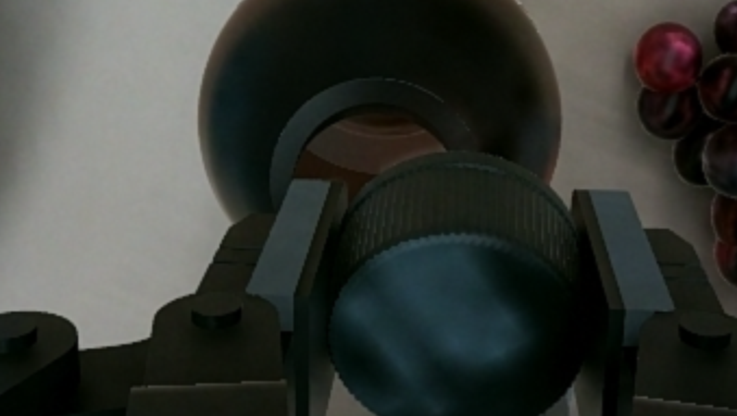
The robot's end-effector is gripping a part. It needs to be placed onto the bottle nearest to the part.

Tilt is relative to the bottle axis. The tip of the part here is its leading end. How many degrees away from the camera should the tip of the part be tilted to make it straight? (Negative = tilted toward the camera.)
13°

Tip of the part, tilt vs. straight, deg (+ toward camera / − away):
13°

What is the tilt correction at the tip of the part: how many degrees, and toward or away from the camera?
13° away from the camera

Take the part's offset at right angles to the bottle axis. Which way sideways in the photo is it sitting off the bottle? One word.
right

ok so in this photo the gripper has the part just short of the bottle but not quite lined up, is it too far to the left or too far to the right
too far to the right

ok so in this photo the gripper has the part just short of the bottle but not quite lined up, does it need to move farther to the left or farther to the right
farther to the left

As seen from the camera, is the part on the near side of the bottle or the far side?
far

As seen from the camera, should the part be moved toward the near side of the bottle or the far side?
near

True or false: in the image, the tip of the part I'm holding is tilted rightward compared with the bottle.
True
